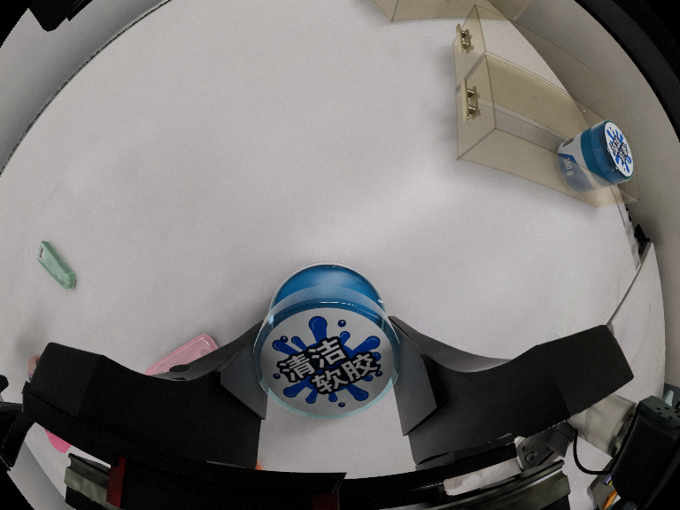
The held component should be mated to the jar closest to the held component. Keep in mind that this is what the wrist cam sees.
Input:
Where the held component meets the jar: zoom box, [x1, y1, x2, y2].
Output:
[180, 180, 460, 460]
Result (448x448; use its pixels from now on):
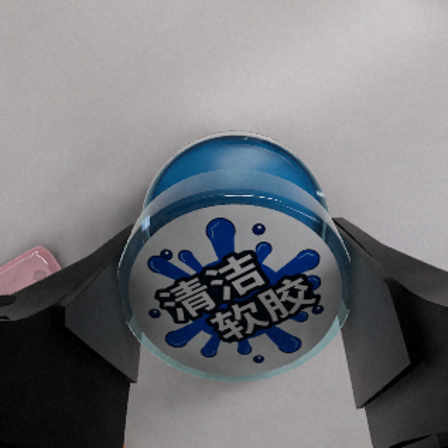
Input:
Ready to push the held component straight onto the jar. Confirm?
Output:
No. Swing the held component's rear end 14° toward the top of the picture, pivoting on its leading end. Move the held component 9.8 mm toward the top of the picture. Then slide it straight on.
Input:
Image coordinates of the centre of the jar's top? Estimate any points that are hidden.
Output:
x=235, y=230
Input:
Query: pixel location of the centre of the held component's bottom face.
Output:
x=235, y=271
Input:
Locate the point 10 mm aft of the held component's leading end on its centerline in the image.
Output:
x=235, y=289
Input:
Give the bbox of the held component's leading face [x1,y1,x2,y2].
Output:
[126, 168, 342, 351]
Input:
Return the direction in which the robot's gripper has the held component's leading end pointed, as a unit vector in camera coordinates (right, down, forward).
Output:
[-0.05, -0.21, 0.98]
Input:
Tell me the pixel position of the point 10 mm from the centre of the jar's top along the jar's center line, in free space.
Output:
x=235, y=237
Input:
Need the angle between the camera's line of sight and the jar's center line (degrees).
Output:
12°
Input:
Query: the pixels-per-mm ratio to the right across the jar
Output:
3.1
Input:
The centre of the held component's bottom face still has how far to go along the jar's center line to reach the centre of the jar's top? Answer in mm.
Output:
Hard to tell when looking along the axis: about 8 to 23 mm. A side view would settle it.
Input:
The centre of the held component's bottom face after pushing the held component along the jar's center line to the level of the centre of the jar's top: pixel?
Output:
x=234, y=259
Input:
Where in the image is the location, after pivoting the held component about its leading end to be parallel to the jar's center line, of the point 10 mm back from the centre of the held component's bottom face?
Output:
x=235, y=282
